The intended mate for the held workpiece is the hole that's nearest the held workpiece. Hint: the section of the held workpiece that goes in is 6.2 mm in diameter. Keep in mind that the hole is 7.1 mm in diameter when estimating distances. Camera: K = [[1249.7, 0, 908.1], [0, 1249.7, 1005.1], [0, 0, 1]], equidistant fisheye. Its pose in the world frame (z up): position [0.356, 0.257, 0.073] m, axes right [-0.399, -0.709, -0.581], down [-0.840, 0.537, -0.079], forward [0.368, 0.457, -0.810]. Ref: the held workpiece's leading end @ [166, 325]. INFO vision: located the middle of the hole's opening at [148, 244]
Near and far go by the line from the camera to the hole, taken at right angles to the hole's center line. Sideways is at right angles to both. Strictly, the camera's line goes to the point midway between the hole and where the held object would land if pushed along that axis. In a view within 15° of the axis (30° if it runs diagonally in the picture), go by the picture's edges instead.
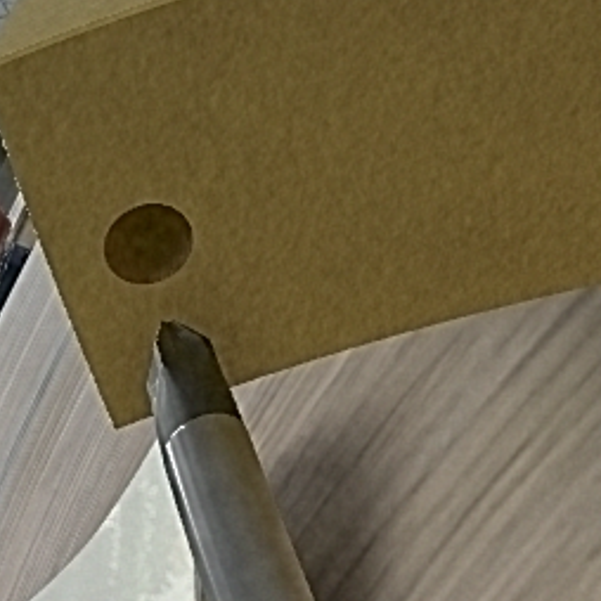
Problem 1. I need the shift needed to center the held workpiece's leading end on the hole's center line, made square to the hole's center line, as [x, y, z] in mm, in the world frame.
[0.0, -3.4, 3.6]
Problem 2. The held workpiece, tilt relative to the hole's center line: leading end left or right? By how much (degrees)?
Left, 12 deg
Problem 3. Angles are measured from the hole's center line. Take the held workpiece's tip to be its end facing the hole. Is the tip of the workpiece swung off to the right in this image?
No.
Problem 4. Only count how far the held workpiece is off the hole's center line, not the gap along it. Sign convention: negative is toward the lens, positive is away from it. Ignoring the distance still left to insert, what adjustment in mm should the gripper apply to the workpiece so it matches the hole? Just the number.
-5
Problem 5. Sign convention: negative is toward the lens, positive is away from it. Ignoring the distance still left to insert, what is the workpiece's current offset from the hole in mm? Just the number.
5
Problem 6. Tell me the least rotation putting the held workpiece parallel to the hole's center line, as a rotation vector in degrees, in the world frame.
[0, 13, 1]
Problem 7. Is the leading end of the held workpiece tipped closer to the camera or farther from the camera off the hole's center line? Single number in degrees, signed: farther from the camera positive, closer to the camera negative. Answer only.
-7
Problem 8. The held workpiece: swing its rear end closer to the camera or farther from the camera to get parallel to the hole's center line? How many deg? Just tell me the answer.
Closer, 7 deg
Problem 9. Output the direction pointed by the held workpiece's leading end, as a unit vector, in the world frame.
[0.97, -0.02, 0.23]
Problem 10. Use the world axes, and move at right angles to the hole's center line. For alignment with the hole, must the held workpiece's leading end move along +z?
Yes
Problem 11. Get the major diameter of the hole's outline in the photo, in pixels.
92 px
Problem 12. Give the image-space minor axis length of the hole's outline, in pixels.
79 px
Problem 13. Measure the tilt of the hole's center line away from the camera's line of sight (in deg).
25 deg
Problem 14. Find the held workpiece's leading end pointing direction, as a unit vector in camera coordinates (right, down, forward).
[-0.51, -0.84, 0.17]
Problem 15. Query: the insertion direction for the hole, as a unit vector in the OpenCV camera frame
[-0.40, -0.84, 0.37]
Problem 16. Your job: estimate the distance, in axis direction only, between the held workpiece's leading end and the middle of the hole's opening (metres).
0.005 m
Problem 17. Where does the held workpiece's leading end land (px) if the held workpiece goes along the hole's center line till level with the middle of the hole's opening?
[167, 295]
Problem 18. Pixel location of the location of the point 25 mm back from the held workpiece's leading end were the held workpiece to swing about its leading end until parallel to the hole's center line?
[164, 523]
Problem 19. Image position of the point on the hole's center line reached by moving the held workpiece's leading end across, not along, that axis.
[145, 273]
